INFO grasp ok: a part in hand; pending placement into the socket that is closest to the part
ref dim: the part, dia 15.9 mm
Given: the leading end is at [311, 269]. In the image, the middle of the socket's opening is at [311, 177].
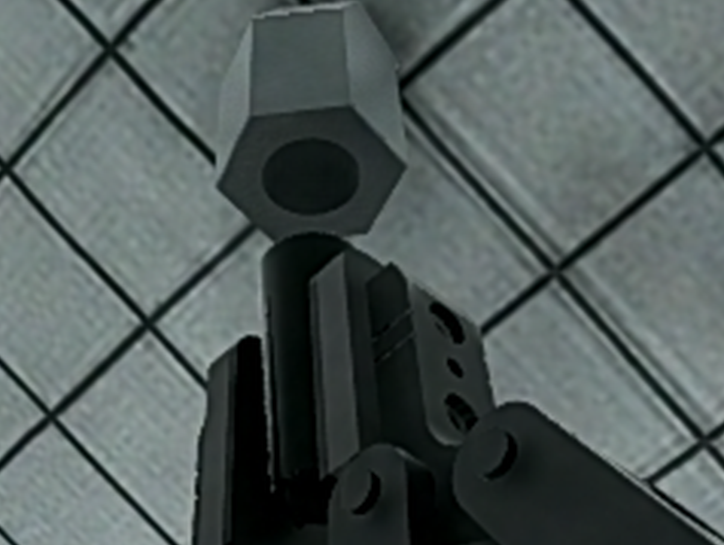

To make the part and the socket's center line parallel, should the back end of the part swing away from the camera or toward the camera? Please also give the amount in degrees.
1° toward
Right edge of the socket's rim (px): [360, 176]
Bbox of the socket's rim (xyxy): [261, 138, 360, 215]
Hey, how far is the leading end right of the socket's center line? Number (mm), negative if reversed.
-0.5
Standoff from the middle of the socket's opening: 24.8 mm
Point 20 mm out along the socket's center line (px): [313, 259]
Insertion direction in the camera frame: [-0.01, -0.69, 0.73]
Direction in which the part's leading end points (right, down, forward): [-0.04, -0.69, 0.72]
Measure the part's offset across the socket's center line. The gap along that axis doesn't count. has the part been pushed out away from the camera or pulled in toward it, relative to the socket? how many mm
pulled in toward the camera, 2.3 mm
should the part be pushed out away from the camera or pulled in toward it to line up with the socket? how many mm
pushed out away from the camera, 2.3 mm
